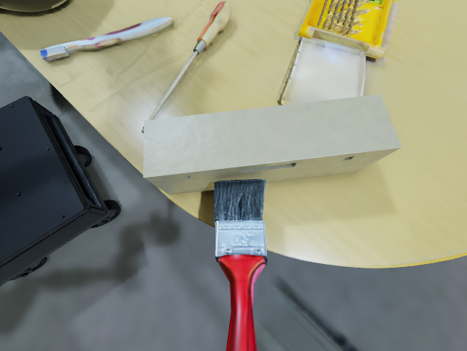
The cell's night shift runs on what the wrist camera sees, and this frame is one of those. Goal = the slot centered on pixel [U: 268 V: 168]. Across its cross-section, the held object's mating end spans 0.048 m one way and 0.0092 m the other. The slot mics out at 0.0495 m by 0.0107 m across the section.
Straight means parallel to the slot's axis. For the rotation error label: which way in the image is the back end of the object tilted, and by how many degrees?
Left, 3°
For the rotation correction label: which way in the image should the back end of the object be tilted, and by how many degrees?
Right, 3°
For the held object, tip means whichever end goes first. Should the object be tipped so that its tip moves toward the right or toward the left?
Its tip should move toward the left.
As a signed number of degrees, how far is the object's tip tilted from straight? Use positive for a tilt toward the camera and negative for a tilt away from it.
-23°
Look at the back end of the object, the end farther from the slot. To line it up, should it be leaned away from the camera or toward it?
Away
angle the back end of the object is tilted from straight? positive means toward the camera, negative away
+23°
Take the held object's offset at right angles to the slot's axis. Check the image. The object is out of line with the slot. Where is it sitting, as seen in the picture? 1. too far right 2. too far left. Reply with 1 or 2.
2
